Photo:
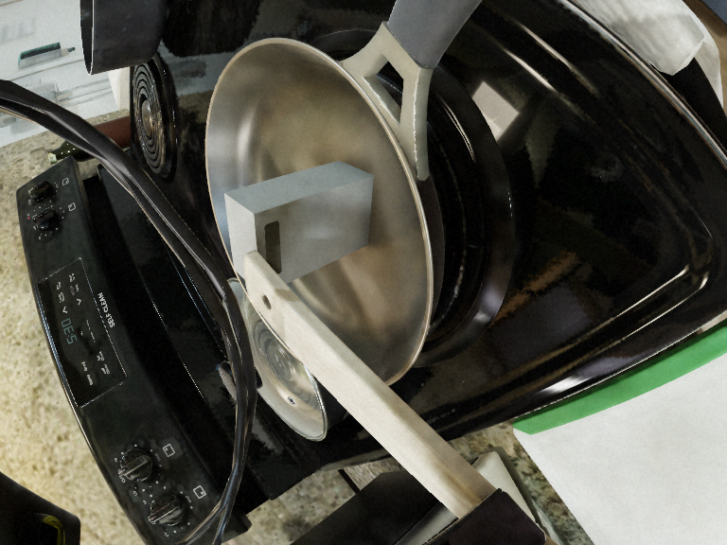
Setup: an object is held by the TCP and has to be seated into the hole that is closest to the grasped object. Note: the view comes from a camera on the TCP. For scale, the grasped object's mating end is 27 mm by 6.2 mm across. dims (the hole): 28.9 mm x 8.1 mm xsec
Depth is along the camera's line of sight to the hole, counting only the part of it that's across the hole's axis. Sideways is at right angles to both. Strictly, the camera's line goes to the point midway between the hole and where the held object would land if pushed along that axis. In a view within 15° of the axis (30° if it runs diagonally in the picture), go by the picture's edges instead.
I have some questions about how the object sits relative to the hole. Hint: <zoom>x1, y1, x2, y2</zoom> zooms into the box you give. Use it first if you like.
<zoom>170, 180, 420, 430</zoom>
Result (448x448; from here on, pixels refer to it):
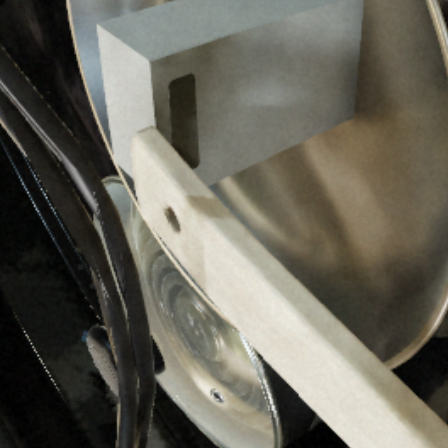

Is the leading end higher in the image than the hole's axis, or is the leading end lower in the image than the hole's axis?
lower

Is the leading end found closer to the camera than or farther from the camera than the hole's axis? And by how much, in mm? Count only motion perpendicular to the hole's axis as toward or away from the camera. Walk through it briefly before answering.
Leading end at (141, 163), hole at (184, 126)
Gap along the axis ≈ 1.2 mm
Pushed straight in, it lands at (138, 161)
Its miss has a component of 12.8 px closer to the camera
Scale that way ≈ 2.86 px/mm
Offset = 12.8 / 2.86 = 4.5 mm
Answer: 4.5 mm closer
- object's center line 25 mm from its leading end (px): (191, 223)
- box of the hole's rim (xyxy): [167, 71, 200, 177]
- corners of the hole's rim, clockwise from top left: (167, 81), (194, 71), (200, 165), (175, 177)
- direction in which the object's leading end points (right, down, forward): [-0.65, -0.54, 0.53]
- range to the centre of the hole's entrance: 17.5 cm
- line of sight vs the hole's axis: 44 degrees
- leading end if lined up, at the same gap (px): (186, 128)
